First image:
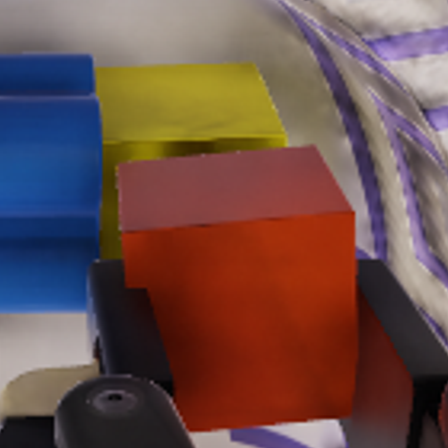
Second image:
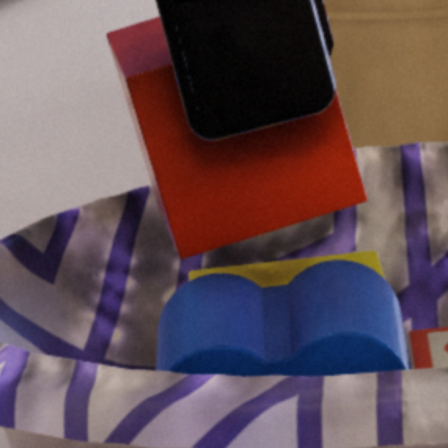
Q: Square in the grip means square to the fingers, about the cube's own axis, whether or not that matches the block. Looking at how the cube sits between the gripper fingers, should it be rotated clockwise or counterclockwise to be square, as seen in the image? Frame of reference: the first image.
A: Clockwise
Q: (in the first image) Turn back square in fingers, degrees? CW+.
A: +6.9°
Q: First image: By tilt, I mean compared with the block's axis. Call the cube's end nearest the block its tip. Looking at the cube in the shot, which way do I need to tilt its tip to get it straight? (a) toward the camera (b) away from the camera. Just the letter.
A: a
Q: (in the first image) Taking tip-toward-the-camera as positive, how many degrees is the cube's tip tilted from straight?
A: -10.5 degrees
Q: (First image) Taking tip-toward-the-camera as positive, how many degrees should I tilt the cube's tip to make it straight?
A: 10.5 degrees
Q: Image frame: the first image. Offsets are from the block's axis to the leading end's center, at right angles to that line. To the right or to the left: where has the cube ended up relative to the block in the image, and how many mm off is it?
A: To the right, 4 mm
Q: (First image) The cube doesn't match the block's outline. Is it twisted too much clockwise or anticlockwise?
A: anticlockwise
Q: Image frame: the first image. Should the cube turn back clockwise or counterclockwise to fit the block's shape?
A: clockwise
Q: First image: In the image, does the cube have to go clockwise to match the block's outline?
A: Yes.
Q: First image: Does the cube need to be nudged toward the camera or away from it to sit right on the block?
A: Away from it
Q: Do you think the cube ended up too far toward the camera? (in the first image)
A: Yes
